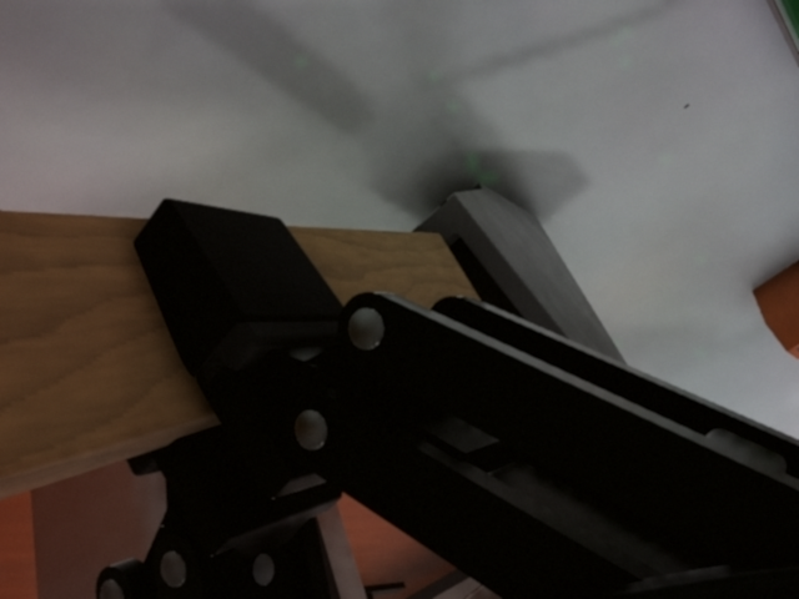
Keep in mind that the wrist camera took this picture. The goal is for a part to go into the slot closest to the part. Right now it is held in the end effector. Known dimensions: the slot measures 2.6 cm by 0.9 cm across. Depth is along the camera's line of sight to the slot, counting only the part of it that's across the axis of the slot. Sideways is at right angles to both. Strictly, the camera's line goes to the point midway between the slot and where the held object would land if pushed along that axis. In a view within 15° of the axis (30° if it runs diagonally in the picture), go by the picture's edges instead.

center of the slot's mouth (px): (477, 288)
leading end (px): (455, 288)
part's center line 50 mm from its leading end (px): (324, 305)
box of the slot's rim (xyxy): [427, 231, 528, 346]
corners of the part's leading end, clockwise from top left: (414, 250), (439, 231), (499, 329), (472, 346)
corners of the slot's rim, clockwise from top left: (427, 255), (456, 231), (528, 323), (497, 346)
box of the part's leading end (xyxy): [414, 231, 499, 346]
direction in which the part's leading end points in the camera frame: [0.46, -0.06, 0.89]
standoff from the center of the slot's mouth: 12 mm
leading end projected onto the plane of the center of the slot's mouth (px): (474, 279)

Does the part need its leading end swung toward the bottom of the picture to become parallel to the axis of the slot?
no

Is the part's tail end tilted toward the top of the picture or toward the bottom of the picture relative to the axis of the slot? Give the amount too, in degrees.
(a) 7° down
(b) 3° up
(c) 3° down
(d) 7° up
d

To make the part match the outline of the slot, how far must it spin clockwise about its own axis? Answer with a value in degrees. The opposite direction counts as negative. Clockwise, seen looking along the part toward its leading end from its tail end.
-4

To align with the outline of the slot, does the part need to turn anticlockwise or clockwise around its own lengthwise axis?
anticlockwise

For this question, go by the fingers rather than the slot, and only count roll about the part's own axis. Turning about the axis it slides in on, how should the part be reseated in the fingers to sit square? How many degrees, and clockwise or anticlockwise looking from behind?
10 degrees anticlockwise
